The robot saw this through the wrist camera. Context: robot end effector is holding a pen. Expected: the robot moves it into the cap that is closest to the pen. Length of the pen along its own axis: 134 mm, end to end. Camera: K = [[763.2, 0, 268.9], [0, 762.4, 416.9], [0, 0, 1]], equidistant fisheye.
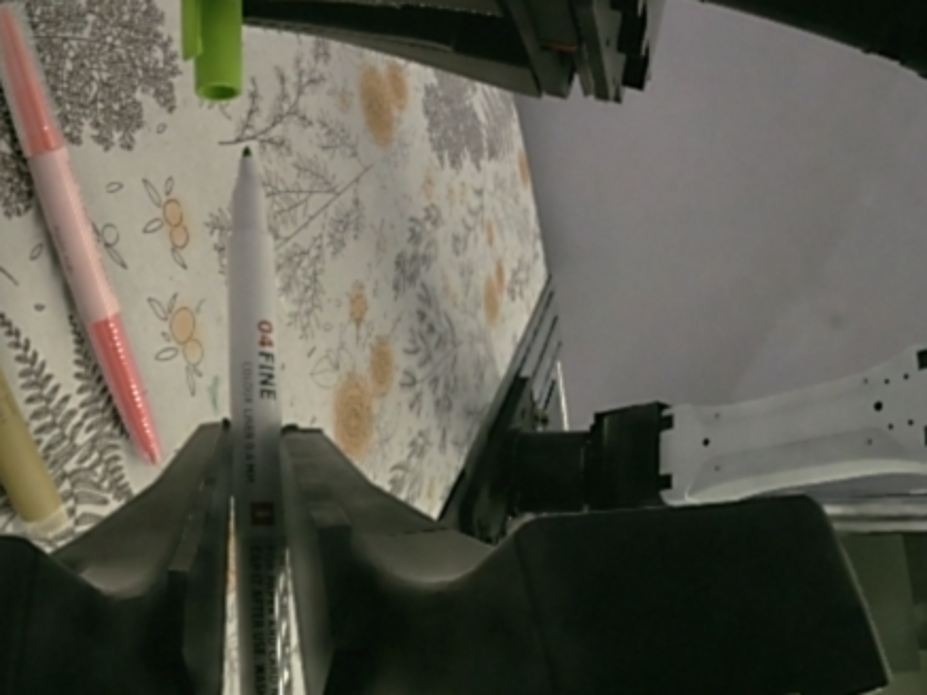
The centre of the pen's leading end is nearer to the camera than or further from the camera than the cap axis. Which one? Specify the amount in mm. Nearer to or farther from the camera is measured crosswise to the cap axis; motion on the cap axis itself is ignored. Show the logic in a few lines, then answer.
Leading end at x=246, y=146, cap at x=218, y=92
Gap along the axis ≈ 14.4 mm
Pushed straight in, it lands at x=245, y=88
Its miss has a component of 3.0 px nearer to the camera
Scale that way ≈ 1.67 px/mm
Offset = 3.0 / 1.67 = 1.8 mm
Answer: 1.8 mm nearer
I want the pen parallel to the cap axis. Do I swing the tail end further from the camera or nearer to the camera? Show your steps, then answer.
If it were straight, the pen would be seen about 71° from end-on
It's seen about 59° from end-on
Its tail end leans 71 - 59 = 12° nearer to the camera, so its leading end points further from the camera
Answer: Further
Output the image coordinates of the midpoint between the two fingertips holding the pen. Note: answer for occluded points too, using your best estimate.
x=254, y=421
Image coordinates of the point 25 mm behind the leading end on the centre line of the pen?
x=249, y=245
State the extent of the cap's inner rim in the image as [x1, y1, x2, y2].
[200, 85, 236, 99]
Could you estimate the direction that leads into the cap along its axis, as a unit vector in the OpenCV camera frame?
[-0.03, -1.00, -0.02]
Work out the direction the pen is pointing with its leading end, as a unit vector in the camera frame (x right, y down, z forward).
[-0.04, -0.98, 0.19]
